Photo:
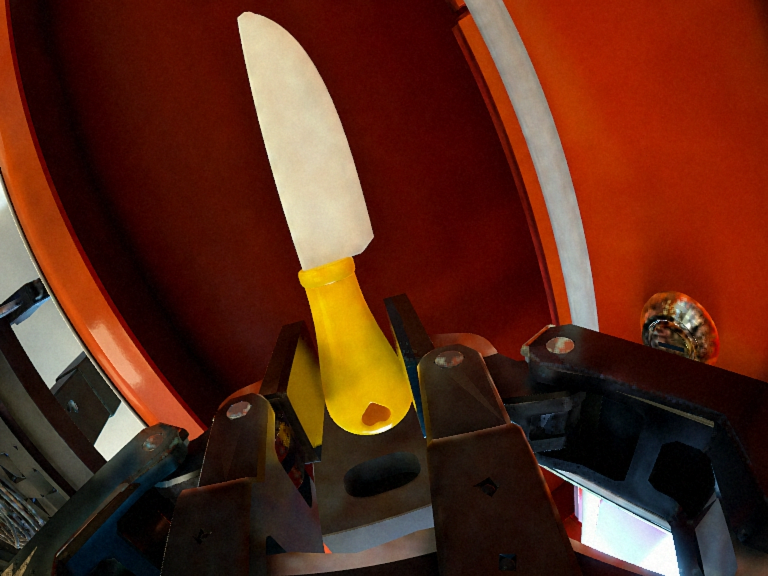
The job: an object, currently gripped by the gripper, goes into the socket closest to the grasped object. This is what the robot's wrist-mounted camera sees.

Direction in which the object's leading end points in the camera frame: [0.25, 0.92, 0.30]
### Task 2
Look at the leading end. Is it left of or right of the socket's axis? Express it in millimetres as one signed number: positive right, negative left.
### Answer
+5
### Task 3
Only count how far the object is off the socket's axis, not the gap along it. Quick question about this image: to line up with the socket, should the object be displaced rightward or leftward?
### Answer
It should be displaced leftward.
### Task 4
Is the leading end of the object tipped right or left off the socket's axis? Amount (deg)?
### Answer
0°
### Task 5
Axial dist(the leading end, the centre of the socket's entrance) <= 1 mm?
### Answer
No
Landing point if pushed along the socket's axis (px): [391, 460]
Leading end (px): [379, 426]
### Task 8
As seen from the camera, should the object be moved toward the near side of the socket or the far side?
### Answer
near
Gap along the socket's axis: 18 mm
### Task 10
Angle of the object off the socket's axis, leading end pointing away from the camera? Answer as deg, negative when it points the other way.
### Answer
-2
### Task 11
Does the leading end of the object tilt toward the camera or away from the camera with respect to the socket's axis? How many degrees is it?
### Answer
2° toward
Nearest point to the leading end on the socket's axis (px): [367, 440]
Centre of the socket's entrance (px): [381, 473]
